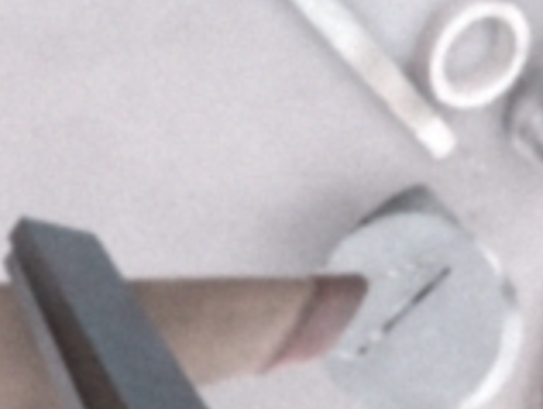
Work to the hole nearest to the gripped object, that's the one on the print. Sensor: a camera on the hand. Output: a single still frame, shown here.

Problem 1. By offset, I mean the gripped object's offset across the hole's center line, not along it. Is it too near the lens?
Yes
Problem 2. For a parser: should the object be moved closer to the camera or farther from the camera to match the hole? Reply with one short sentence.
It should be moved farther from the camera.
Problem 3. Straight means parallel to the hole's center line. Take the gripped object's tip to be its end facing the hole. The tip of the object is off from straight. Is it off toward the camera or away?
toward
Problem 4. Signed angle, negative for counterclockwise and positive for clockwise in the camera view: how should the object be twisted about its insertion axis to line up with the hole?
8.4°
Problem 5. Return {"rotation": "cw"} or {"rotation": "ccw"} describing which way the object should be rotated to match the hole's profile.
{"rotation": "cw"}
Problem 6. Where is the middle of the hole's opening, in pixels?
(404, 311)
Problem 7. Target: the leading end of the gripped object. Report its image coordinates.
(397, 307)
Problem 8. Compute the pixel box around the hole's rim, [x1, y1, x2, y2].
[358, 268, 449, 353]
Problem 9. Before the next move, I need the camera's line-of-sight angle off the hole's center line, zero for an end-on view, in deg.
16.6
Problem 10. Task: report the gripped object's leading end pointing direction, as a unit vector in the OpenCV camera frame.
[0.42, 0.22, 0.88]
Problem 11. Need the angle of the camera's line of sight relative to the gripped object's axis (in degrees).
20.7
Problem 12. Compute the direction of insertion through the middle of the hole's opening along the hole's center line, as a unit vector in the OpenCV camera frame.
[0.35, 0.36, 0.87]
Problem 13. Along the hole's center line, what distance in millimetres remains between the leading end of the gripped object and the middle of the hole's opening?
Can't tell exactly at this size: about 15 to 45 mm. A closer look would help.
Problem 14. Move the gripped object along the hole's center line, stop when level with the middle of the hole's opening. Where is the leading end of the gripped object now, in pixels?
(413, 312)
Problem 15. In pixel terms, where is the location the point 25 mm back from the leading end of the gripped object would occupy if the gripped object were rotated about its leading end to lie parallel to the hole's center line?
(373, 299)
